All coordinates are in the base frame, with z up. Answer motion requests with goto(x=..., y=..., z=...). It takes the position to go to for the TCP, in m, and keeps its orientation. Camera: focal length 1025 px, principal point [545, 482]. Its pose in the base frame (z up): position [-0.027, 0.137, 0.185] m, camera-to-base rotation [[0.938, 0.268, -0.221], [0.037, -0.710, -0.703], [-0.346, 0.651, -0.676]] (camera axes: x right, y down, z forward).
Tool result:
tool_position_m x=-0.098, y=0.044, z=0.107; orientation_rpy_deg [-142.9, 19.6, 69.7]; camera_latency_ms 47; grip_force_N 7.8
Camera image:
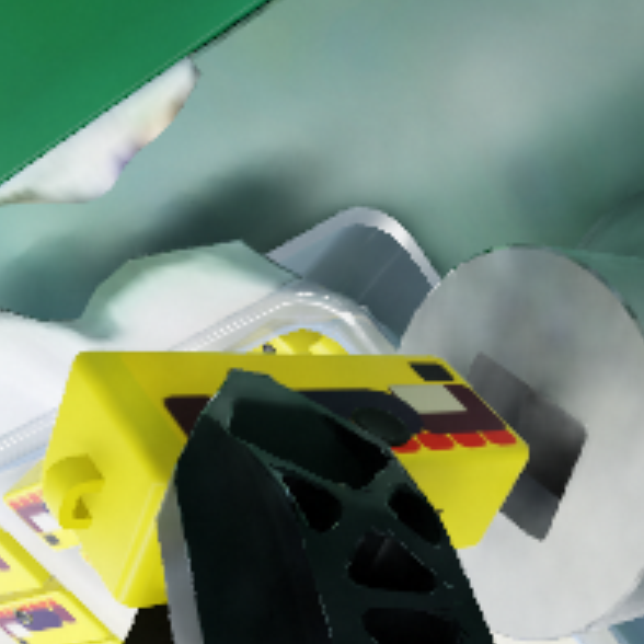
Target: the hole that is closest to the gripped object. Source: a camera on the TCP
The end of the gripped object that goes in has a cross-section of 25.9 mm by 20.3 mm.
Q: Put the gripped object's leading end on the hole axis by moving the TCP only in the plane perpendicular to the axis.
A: goto(x=-0.093, y=0.047, z=0.108)
